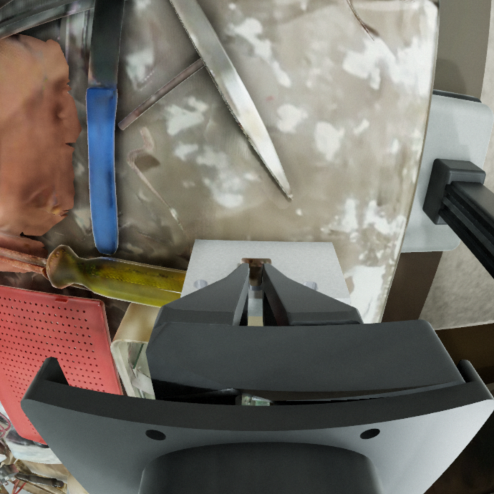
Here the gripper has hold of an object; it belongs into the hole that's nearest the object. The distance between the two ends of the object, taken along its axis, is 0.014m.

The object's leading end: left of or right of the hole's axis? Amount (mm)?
0 mm
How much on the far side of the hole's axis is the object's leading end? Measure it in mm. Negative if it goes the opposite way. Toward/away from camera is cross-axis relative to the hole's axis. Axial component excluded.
-5
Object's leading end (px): (255, 282)
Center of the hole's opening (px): (255, 285)
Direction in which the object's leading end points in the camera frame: [-0.06, 0.81, 0.58]
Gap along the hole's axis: 6 mm
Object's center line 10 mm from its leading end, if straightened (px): (256, 265)
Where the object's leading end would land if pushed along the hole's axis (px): (255, 292)
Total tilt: 8.2°
